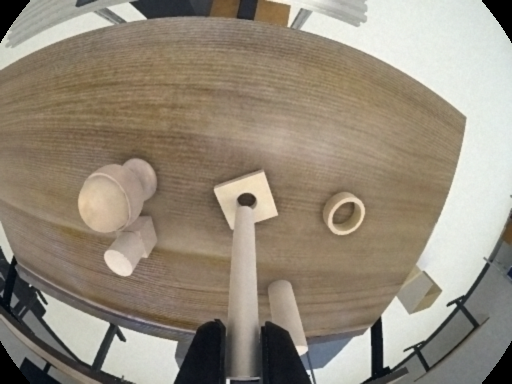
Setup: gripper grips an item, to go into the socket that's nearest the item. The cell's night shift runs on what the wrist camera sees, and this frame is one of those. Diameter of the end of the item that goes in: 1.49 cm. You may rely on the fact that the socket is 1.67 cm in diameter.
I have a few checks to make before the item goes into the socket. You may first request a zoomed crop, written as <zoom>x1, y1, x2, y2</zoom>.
<zoom>200, 170, 300, 270</zoom>
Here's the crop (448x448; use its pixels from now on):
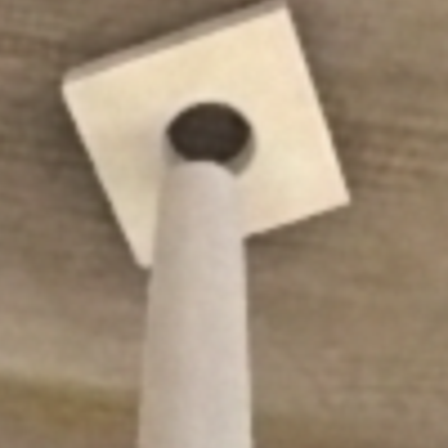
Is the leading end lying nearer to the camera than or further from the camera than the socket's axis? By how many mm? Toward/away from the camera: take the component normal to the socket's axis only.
2.0 mm further
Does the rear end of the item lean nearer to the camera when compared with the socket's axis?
no
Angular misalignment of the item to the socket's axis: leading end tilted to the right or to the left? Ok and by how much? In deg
1 deg right
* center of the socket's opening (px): [209, 144]
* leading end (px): [199, 195]
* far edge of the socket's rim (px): [210, 185]
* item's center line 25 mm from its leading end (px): [199, 290]
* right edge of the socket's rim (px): [254, 143]
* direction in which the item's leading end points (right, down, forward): [-0.05, -0.51, 0.86]
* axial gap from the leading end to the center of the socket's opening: 17.5 mm
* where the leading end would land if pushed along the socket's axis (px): [198, 154]
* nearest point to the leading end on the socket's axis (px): [210, 184]
